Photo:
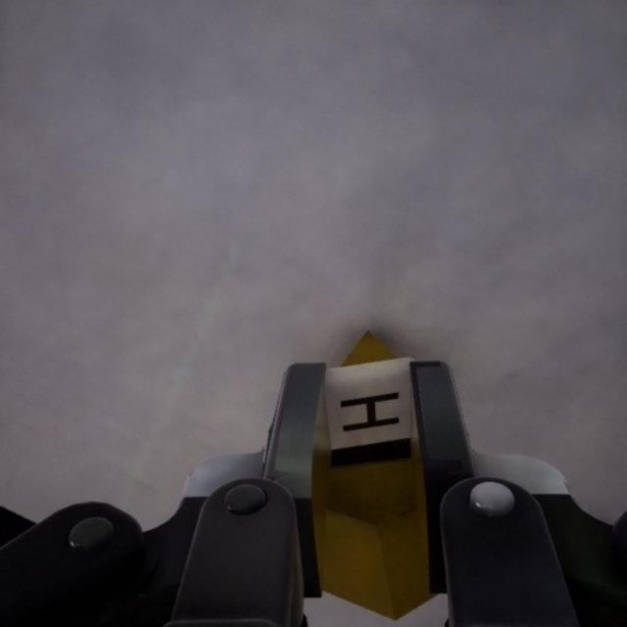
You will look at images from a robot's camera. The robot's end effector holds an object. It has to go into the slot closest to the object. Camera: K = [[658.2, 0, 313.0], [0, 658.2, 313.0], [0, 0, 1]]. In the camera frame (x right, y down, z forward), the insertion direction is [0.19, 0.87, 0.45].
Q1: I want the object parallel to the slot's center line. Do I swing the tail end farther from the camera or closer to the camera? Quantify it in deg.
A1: 13 deg farther
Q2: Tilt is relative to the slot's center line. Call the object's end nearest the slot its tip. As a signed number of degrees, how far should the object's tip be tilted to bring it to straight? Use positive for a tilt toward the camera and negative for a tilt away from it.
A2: +13°
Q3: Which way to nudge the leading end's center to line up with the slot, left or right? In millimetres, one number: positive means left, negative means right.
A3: 0
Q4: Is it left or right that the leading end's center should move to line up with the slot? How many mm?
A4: 0 mm
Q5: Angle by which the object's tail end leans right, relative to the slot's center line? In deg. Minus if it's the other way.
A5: 5
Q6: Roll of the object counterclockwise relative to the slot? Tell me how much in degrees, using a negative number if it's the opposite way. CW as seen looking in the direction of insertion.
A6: 8
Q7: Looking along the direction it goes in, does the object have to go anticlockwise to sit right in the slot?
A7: No
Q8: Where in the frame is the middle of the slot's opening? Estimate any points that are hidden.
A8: [373, 450]
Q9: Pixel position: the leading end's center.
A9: [371, 436]
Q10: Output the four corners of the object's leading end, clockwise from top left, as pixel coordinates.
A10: [324, 434], [414, 420], [419, 438], [327, 452]
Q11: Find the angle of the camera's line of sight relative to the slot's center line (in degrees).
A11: 51
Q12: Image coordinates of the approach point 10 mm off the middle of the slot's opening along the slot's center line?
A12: [366, 411]
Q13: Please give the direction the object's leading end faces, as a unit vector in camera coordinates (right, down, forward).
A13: [0.09, 0.77, 0.64]
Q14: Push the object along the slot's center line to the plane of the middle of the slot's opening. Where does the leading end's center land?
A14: [374, 451]
